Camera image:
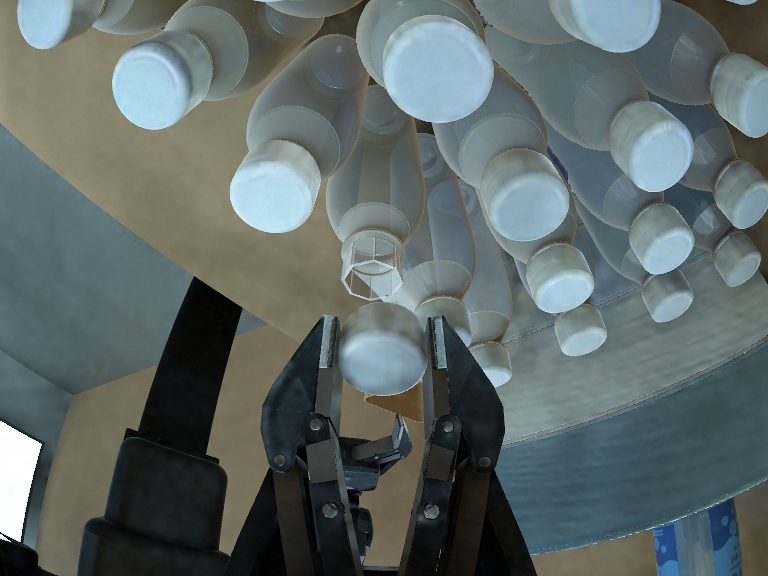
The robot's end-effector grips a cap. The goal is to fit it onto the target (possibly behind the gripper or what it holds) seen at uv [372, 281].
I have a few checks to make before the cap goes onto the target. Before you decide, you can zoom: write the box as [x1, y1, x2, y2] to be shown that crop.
[280, 190, 510, 420]
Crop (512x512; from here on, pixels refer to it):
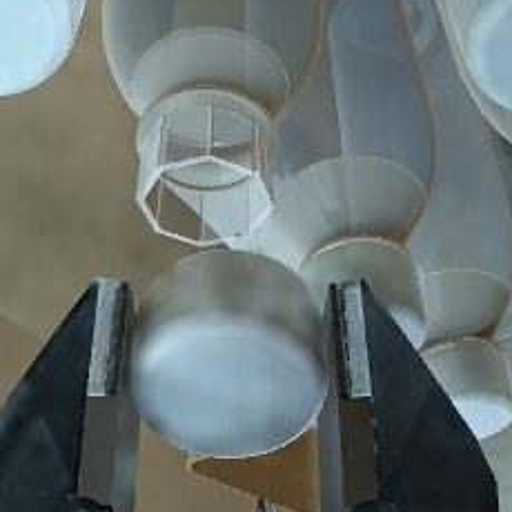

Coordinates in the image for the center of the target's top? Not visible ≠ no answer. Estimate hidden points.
[204, 203]

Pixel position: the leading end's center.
[229, 325]

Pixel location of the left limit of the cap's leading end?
[136, 322]

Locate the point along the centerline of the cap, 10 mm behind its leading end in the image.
[228, 363]

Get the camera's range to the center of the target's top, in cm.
15.5 cm

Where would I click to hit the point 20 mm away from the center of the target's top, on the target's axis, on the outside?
[201, 287]

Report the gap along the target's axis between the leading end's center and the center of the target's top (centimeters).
2.81

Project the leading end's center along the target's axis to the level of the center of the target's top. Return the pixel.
[231, 204]

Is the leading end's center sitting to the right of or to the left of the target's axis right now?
right

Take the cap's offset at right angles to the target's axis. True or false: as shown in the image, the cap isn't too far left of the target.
True

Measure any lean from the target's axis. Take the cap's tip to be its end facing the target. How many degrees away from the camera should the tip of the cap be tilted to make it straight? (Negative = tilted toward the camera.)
-19°

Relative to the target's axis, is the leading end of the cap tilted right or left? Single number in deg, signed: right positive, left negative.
0
